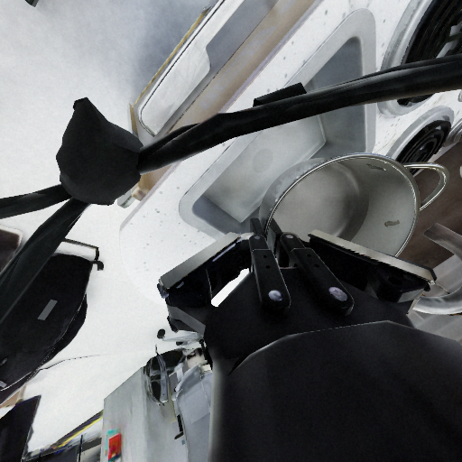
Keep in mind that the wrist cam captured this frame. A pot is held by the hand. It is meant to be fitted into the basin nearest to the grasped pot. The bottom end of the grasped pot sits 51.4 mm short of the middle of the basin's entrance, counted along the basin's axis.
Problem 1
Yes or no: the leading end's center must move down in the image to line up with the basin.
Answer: No

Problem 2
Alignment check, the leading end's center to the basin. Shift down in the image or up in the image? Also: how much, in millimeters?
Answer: 18 mm up

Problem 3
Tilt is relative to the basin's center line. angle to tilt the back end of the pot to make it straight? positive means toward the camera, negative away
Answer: -27°

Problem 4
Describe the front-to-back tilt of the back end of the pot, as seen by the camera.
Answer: Leaning toward the camera

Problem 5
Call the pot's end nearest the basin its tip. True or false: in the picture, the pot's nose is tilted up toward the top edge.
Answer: False

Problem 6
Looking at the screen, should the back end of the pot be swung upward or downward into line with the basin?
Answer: downward
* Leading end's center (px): [307, 212]
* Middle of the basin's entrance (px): [290, 179]
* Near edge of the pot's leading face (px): [272, 187]
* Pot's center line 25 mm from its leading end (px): [317, 220]
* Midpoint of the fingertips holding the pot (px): [261, 226]
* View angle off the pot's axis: 33°
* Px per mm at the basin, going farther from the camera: 0.5
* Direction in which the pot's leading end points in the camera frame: [-0.05, -0.44, 0.89]
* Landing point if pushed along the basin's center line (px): [281, 190]
